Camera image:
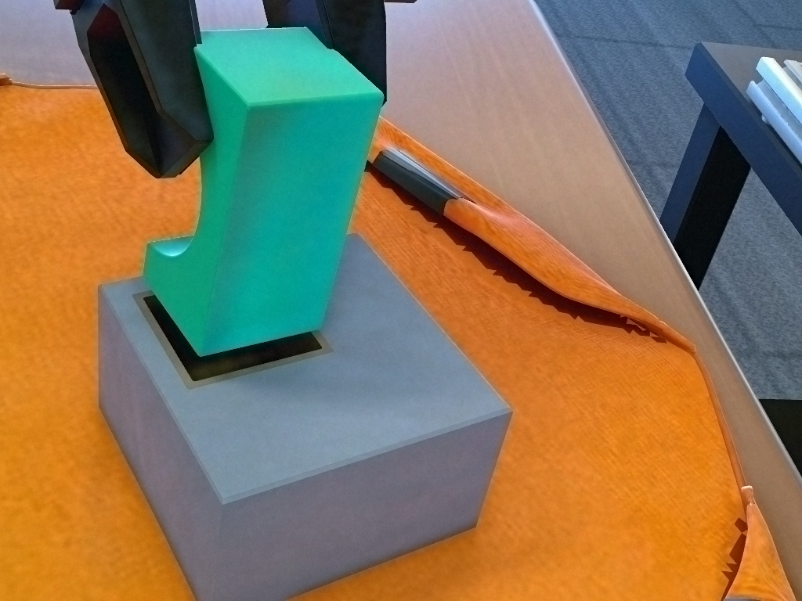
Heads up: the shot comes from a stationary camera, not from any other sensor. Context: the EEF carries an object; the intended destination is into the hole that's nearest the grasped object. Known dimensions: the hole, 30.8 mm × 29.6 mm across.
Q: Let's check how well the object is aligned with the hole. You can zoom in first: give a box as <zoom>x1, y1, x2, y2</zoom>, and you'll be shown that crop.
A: <zoom>0, 40, 450, 490</zoom>
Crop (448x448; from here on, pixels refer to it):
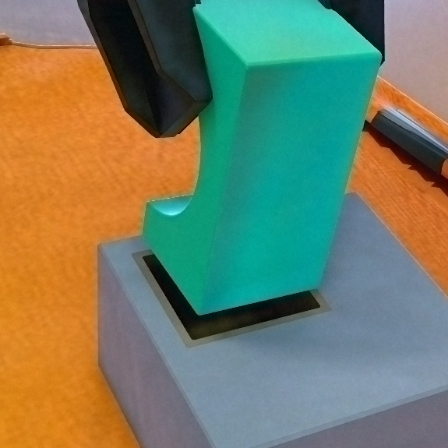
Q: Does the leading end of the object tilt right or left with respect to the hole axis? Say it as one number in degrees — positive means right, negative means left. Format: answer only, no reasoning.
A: -5.1
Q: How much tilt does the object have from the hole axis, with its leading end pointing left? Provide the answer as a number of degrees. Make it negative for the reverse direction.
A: +5.1
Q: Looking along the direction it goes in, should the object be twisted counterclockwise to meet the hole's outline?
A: No.
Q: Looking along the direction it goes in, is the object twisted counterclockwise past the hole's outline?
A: Yes.
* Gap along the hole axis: 3.9 mm
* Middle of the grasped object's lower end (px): [230, 262]
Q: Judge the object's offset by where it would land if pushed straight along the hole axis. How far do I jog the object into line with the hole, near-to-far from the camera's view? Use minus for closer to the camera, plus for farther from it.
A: -1.9 mm
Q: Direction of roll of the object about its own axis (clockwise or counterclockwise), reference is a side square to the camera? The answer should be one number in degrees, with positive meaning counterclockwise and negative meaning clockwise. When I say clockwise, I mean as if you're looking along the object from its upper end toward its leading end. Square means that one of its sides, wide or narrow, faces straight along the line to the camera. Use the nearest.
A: +35.0
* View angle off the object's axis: 52.2 deg
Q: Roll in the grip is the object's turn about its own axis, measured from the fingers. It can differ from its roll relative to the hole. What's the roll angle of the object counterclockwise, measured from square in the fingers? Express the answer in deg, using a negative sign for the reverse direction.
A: +5.7
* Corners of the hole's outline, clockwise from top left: [141, 256], [264, 230], [321, 307], [192, 340]
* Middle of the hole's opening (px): [230, 281]
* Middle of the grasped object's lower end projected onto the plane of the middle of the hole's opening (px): [228, 276]
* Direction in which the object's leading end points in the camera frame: [-0.25, 0.78, 0.58]
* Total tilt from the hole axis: 5.2 deg
